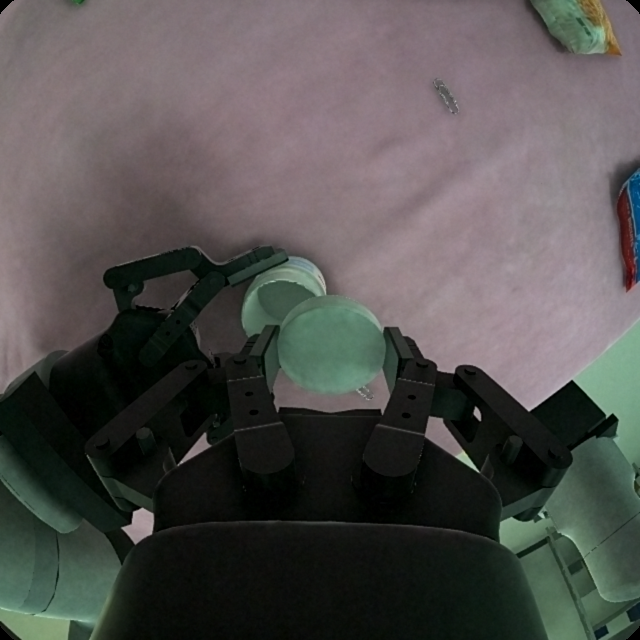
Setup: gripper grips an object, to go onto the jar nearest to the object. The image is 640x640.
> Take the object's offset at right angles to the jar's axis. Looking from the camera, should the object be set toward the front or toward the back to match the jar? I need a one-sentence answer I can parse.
It should be set toward the front.
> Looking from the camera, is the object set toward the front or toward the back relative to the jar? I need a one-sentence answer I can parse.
It is set toward the back.
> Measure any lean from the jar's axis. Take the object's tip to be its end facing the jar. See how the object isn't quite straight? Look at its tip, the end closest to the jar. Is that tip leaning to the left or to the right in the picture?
Right
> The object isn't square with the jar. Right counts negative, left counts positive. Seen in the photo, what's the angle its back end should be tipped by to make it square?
-3°
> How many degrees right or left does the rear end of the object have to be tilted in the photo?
3° right.
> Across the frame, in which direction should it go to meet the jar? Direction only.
left
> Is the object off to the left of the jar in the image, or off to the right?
It's off to the right.
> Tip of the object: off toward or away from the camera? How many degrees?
Toward, 6°
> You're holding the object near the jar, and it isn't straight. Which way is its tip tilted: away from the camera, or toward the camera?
toward
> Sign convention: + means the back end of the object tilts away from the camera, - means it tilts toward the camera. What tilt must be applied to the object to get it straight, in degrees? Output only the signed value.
-6
